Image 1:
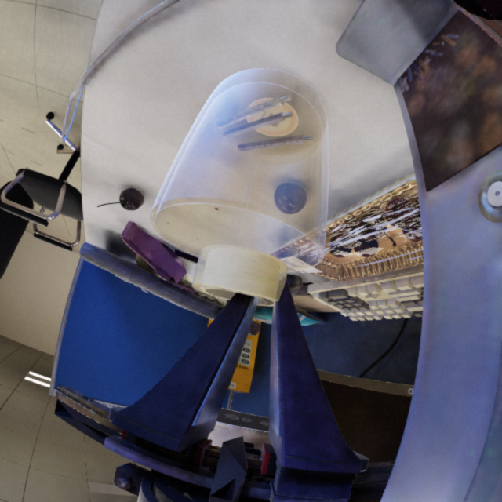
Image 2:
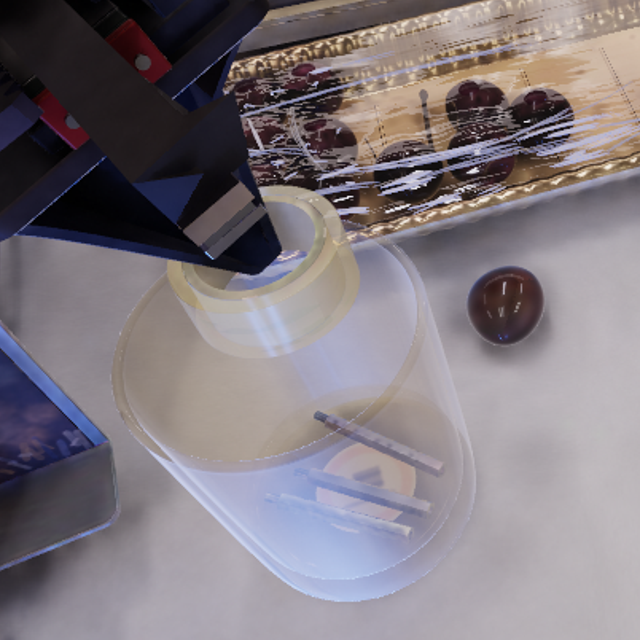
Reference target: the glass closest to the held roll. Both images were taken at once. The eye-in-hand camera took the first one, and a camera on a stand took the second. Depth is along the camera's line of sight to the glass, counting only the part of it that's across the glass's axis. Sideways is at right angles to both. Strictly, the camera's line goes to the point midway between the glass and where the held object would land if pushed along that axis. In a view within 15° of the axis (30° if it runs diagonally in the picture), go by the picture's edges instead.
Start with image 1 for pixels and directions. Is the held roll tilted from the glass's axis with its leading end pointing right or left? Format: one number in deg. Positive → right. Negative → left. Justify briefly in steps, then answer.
Leading end at [243, 260]
10 mm back along its center line: [239, 281]
If it were straight, that would be at [239, 281]
The difference has a component of 0.2 px right
At about 2.2 px/mm, that's 0.2 / 2.2 = 0.1 mm
Its rear end leans asin(0.1 / 10) = 1° that way, so its leading end points left
Answer: -1
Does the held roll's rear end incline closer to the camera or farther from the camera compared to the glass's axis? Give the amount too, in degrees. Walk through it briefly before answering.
If it were straight, the held roll would be seen about 74° from end-on
It's seen about 75° from end-on
Its rear end leans 75 - 74 = 1° farther from the camera, so its leading end points closer to the camera
Answer: Farther, 1°
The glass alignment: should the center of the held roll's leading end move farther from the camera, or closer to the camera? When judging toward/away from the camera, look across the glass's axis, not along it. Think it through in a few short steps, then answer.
Image 1: leading end at [243, 260], glass at [234, 245]
Image 2: leading end at [278, 292], glass at [270, 329]
Let g be the gap along the axis, d the offset away from image 1's camera, and s the offset to the right in image 1
s ≈ 5.7 mm
In image 1 it looks 6.0 mm out along the axis: 0.94 g + 0.33 d - 0.01 s = 6.0
In image 2 it looks 5.9 mm across the axis (right is positive): 1.0 d + 0.03 s = 5.9
Solving: g = 4.4 mm, d = 5.7 mm
Answer: Closer
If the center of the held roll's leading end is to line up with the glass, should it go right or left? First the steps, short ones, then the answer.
Leading end at [243, 260], glass at [234, 245]
Gap along the axis ≈ 4.4 mm
Pushed straight in, it lands at [245, 252]
Its miss has a component of 12.4 px right
Scale that way ≈ 2.18 px/mm
Offset = 12.4 / 2.18 = 5.7 mm
Answer: Left
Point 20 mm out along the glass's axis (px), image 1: [224, 288]
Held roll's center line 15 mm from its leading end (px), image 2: [257, 251]
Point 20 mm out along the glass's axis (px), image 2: [240, 276]
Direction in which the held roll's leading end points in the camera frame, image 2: [0.09, 0.63, 0.77]
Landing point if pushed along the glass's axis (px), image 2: [284, 304]
